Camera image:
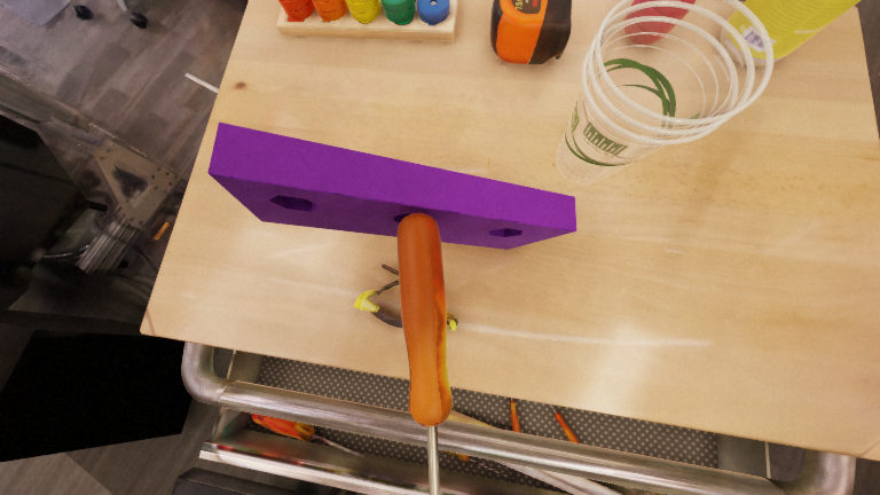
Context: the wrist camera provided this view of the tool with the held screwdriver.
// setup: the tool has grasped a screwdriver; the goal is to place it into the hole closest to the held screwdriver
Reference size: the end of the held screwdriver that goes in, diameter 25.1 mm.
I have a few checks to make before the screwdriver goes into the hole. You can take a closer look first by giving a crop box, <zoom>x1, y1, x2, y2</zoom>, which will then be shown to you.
<zoom>330, 160, 540, 370</zoom>
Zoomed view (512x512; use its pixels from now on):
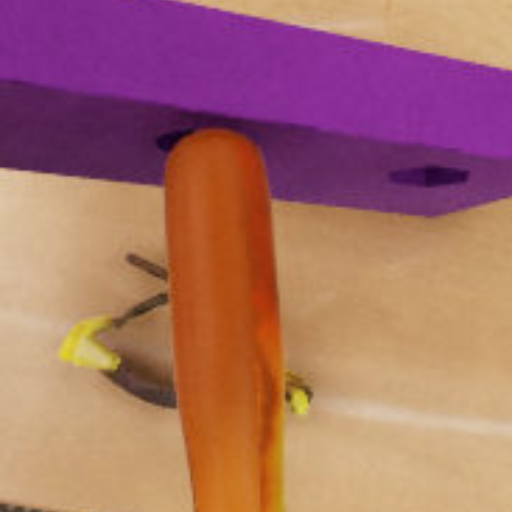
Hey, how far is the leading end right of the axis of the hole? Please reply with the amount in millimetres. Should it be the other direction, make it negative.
+1.7
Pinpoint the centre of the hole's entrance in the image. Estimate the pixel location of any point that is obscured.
(205, 146)
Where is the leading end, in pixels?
(213, 133)
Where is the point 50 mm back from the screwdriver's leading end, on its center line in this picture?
(225, 342)
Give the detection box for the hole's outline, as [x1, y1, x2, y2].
[154, 130, 256, 159]
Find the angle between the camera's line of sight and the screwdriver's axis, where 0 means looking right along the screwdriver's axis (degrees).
71°
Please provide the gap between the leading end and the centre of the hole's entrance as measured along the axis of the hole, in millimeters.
1.9 mm
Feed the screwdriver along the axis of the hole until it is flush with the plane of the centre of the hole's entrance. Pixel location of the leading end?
(214, 125)
